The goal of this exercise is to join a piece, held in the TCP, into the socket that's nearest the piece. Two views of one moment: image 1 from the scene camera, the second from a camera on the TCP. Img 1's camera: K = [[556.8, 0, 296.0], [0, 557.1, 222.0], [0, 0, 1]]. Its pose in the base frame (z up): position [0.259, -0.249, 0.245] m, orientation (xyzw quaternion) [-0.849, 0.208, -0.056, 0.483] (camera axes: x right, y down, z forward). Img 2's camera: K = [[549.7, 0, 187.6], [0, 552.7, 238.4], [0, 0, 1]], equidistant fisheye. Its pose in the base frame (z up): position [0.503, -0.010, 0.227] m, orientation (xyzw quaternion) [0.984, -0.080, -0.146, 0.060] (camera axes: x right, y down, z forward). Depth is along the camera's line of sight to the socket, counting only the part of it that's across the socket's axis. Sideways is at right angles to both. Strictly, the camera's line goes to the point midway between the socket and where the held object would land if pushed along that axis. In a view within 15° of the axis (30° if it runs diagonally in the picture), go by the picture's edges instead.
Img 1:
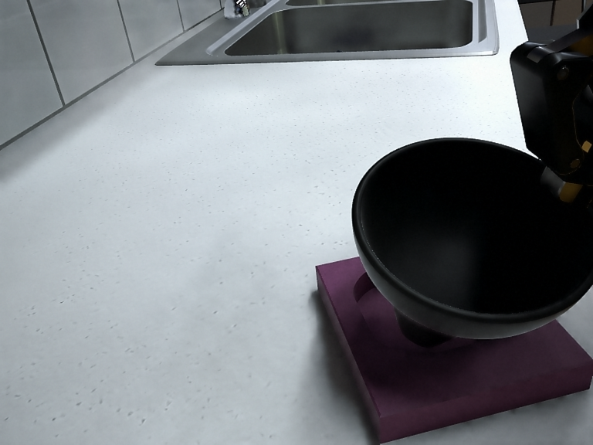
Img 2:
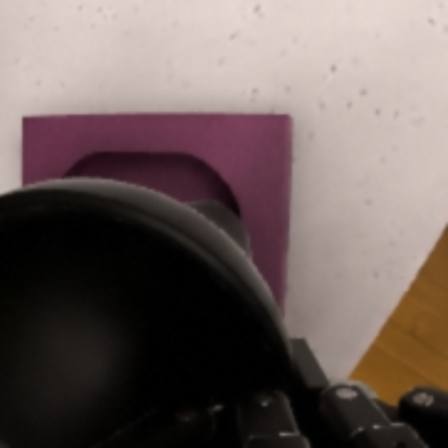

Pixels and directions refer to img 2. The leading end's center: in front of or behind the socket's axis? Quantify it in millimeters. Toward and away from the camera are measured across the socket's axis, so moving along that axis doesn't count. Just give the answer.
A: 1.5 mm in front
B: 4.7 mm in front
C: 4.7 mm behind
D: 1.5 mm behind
B
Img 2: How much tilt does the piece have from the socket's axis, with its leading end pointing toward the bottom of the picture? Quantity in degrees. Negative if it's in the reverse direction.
-16
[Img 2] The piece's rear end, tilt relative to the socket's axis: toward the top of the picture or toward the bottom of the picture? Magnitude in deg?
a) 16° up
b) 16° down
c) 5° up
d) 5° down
b
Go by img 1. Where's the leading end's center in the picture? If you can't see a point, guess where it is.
[449, 287]
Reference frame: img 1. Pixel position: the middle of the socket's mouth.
[428, 299]
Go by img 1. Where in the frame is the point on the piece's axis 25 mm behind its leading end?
[458, 261]
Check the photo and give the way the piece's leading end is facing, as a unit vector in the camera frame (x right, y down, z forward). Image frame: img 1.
[0.01, 0.66, 0.75]
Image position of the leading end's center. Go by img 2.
[150, 280]
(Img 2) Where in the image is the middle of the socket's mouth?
[138, 255]
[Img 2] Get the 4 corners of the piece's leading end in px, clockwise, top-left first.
[57, 182], [252, 203], [238, 370], [73, 340]
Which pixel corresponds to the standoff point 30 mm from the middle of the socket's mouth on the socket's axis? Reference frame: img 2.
[108, 269]
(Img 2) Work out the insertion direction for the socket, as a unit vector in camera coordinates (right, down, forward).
[0.28, -0.14, 0.95]
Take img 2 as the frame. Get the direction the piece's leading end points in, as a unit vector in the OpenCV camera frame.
[0.25, -0.43, 0.87]
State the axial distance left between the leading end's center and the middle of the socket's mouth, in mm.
12.0 mm
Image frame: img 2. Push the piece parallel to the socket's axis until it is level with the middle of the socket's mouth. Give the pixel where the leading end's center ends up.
[160, 274]
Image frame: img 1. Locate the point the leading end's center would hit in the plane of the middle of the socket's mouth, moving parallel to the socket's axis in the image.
[449, 302]
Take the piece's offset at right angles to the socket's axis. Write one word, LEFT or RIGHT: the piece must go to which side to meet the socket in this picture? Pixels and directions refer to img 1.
LEFT
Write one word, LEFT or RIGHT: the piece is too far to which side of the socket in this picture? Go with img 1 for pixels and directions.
RIGHT
